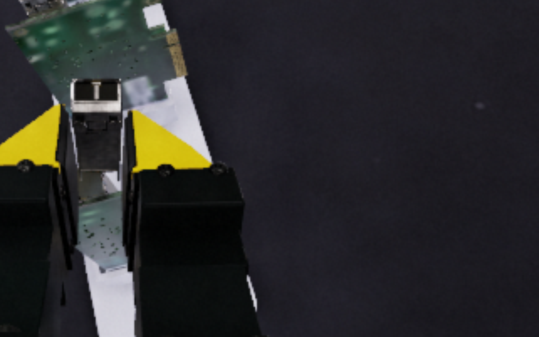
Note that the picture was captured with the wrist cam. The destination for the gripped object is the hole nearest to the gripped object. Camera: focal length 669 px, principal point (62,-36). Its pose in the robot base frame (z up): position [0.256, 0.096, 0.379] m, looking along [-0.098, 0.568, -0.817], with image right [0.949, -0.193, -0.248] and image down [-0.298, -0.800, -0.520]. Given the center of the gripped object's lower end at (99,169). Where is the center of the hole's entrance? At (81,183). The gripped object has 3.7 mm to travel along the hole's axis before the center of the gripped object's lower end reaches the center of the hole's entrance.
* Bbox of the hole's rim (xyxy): [58, 164, 104, 203]
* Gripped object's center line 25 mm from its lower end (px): (98,139)
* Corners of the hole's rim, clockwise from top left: (58,175), (97,164), (104,192), (64,203)
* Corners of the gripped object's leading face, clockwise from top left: (79,157), (119,157), (120,182), (79,182)
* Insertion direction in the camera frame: [0.25, 0.52, 0.82]
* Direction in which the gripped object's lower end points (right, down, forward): [0.06, 0.61, 0.79]
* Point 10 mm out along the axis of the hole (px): (74,176)
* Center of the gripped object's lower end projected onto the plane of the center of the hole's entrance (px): (101,172)
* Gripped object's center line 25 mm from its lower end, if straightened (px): (83,147)
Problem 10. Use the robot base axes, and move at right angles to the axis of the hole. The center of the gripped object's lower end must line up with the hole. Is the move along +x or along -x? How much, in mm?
8 mm -x
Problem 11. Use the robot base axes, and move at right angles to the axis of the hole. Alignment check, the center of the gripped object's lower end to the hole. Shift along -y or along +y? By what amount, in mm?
2 mm -y
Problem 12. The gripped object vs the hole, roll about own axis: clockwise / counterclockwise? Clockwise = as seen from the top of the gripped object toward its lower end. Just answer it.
Clockwise
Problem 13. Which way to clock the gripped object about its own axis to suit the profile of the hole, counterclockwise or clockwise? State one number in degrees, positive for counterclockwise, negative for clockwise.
12
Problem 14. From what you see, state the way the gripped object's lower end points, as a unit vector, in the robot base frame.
[-0.20, -0.05, -0.98]
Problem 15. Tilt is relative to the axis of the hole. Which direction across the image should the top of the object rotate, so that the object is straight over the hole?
Left
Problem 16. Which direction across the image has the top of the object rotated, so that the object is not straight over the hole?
Right
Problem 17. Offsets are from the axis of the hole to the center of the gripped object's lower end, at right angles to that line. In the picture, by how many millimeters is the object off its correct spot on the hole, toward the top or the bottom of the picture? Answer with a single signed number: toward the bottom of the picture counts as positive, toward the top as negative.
-3 mm
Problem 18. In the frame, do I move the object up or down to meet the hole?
down
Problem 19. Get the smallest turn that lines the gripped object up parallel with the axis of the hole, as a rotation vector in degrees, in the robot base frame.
[3, -12, 0]
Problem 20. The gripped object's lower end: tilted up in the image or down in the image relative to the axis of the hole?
Down
